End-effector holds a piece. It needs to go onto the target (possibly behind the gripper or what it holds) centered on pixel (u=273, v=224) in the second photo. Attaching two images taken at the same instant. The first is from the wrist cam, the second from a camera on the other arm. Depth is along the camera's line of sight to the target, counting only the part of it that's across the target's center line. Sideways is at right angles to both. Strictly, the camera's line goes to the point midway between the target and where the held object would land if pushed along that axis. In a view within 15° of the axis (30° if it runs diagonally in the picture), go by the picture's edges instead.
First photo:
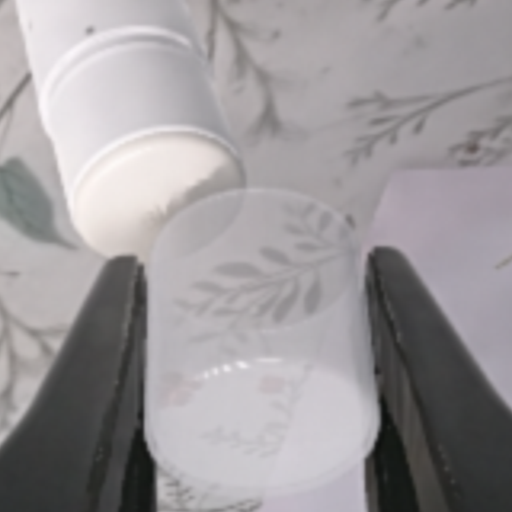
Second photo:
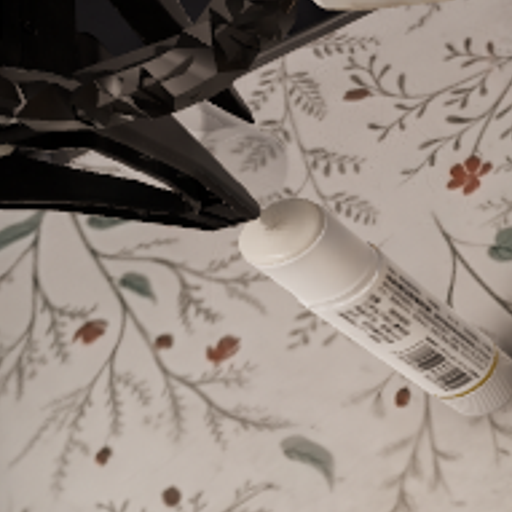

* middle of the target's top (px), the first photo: (166, 216)
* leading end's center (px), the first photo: (255, 264)
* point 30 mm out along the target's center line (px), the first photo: (225, 407)
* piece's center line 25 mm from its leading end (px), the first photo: (262, 435)
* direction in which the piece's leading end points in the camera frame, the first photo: [-0.04, -0.65, 0.76]
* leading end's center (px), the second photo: (243, 175)
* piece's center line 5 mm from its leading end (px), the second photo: (227, 166)
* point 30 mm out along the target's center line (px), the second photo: (176, 151)
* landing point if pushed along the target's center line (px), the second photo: (276, 201)
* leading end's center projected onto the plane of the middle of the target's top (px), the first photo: (232, 201)
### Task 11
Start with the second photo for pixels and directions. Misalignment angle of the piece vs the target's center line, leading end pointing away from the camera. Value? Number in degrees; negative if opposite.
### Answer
10
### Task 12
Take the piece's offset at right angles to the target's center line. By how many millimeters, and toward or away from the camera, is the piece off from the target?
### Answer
7.0 mm away from the camera.
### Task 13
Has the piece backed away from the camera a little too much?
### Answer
Yes
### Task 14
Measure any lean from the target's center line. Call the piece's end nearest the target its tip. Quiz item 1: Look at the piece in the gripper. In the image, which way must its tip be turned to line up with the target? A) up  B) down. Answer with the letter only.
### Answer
B
